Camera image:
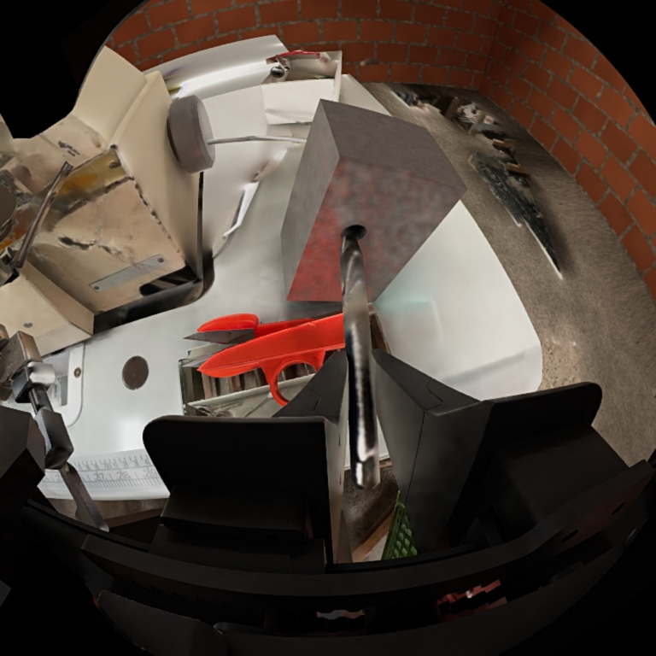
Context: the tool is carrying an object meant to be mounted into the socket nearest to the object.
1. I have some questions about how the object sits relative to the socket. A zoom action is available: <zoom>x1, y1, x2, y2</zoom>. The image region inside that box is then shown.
<zoom>280, 200, 400, 320</zoom>
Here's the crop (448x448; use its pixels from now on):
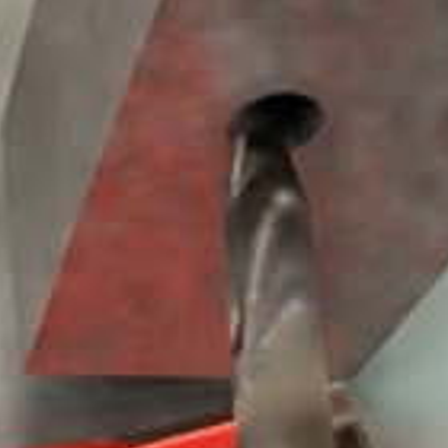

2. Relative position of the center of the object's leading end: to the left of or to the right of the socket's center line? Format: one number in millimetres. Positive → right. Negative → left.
-2.8

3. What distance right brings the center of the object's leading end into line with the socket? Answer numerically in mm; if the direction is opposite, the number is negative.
2.8
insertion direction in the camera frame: [-0.14, -0.91, 0.39]
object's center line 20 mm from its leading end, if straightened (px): (292, 281)
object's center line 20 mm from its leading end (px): (272, 286)
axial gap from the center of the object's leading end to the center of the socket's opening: 2.3 mm
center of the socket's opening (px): (278, 123)

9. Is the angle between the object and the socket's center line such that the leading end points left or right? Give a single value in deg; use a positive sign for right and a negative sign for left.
7
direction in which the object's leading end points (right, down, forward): [-0.03, -0.93, 0.36]
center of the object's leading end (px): (259, 143)
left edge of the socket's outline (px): (233, 134)
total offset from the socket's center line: 2.8 mm
